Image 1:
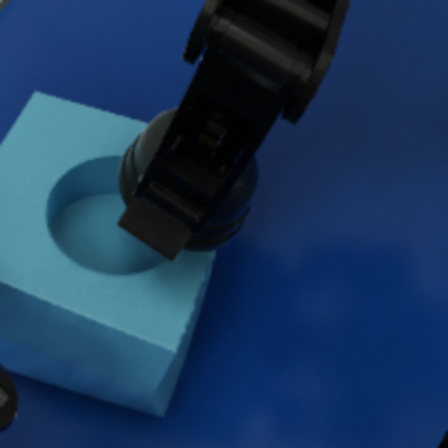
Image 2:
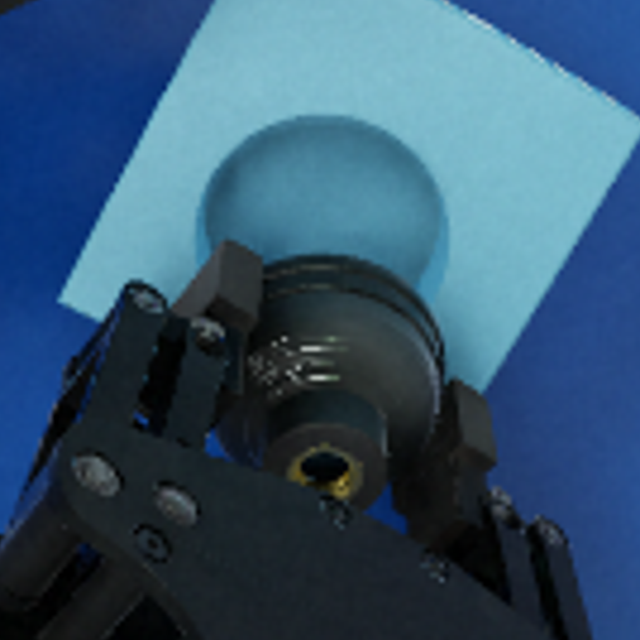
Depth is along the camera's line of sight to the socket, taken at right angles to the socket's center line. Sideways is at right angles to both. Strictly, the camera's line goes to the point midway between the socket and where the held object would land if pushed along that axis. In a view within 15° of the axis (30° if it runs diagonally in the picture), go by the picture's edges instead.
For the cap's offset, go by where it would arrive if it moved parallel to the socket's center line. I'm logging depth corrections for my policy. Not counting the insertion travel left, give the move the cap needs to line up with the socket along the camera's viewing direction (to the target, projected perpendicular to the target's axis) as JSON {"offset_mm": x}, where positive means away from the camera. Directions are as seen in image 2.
{"offset_mm": -19}
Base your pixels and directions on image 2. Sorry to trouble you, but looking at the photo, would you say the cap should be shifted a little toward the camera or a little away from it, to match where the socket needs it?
toward
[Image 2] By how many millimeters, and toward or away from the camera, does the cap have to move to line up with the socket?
19 mm toward the camera.
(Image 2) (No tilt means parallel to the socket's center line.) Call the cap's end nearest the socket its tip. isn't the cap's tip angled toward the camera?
yes
